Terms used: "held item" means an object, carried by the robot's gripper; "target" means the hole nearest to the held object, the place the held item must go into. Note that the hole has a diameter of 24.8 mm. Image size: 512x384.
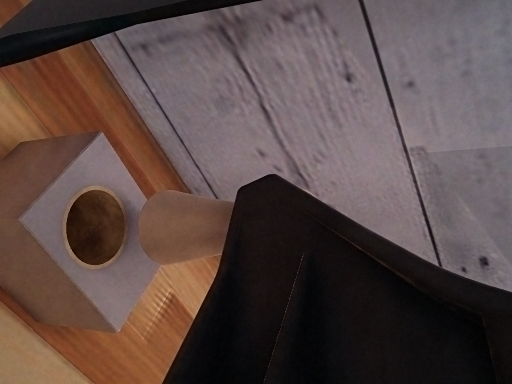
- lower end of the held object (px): (167, 227)
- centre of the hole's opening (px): (97, 227)
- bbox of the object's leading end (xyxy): [136, 190, 196, 265]
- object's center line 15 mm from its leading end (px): (199, 227)
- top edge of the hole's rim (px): (97, 189)
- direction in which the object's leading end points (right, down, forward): [-0.75, 0.05, 0.66]
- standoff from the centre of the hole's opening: 23.2 mm
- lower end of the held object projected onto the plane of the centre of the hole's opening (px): (116, 227)
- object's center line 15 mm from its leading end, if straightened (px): (205, 227)
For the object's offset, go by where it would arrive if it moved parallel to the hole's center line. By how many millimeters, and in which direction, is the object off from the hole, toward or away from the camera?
8.4 mm away from the camera
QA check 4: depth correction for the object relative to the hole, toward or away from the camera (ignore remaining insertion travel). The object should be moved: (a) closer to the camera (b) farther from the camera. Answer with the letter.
a
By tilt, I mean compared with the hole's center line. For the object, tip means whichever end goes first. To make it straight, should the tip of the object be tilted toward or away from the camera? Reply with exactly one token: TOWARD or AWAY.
TOWARD
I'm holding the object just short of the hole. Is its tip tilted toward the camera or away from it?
Away from the camera.
